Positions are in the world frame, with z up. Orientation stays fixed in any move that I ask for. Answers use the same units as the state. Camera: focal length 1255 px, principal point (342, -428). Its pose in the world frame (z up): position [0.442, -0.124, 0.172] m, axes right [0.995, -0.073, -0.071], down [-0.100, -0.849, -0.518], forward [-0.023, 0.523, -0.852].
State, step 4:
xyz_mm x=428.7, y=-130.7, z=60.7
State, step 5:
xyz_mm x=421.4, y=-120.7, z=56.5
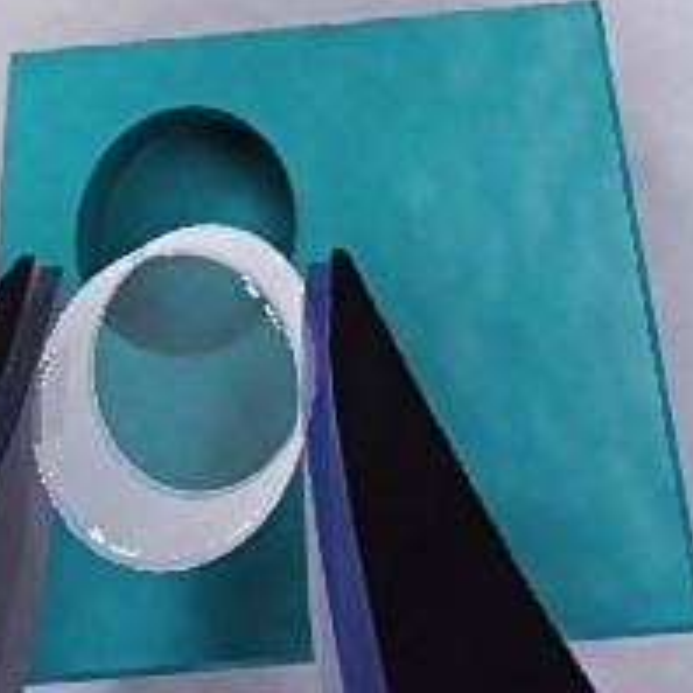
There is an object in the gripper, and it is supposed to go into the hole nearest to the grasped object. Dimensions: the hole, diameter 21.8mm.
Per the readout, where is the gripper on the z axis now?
56.5

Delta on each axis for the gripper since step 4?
x=-7.3, y=10.0, z=-4.2

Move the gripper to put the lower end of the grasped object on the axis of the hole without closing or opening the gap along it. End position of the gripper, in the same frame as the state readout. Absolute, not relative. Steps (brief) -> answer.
Now at x=421.4, y=-120.7, z=56.5
Move by x=-3.1, y=11.1, z=0.0
x: 421.4 - 3.1 = 418.3
y: -120.7 + 11.1 = -109.6
z: 56.5 + 0.0 = 56.5
Final answer: x=418.3, y=-109.6, z=56.5

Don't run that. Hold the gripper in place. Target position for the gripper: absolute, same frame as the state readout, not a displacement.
x=421.4, y=-120.7, z=56.5
